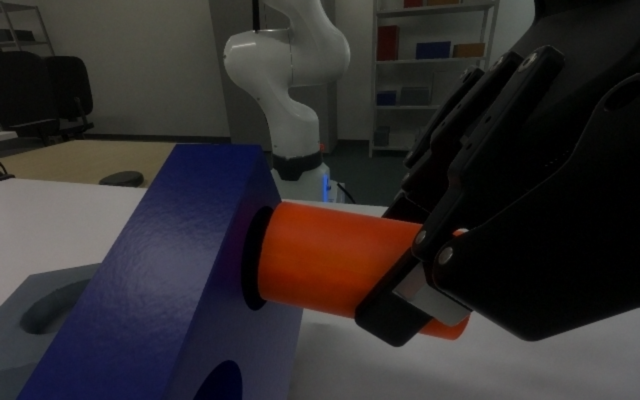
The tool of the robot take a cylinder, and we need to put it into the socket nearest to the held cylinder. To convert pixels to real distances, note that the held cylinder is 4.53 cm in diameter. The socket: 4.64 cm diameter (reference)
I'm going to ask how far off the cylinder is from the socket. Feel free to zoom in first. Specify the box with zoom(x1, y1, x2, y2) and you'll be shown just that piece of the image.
zoom(210, 140, 440, 370)
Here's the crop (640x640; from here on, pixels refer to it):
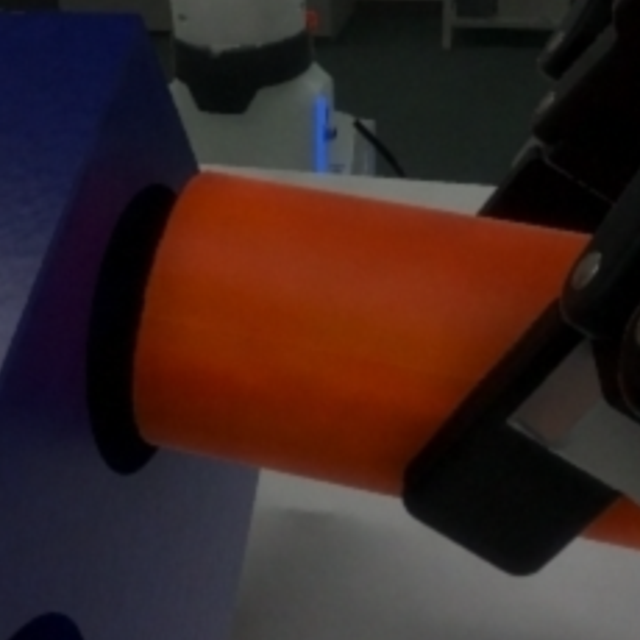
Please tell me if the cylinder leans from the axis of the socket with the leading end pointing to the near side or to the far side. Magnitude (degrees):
4° to the near side
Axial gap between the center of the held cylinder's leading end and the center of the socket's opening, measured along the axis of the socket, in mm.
4 mm
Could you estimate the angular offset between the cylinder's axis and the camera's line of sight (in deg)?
76
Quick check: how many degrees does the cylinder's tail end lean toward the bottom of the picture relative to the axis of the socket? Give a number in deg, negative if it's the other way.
6
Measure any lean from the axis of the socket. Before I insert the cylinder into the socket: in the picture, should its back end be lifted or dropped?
Lifted
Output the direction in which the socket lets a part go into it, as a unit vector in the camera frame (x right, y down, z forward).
[-0.98, -0.05, 0.20]
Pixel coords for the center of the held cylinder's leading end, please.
[182, 303]
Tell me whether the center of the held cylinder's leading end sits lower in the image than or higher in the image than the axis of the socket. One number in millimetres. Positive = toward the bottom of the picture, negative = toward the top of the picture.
-4
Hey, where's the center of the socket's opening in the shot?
[150, 325]
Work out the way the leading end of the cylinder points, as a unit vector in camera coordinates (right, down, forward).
[-0.98, -0.16, 0.14]
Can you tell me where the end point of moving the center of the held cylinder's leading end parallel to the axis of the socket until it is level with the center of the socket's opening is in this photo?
[159, 301]
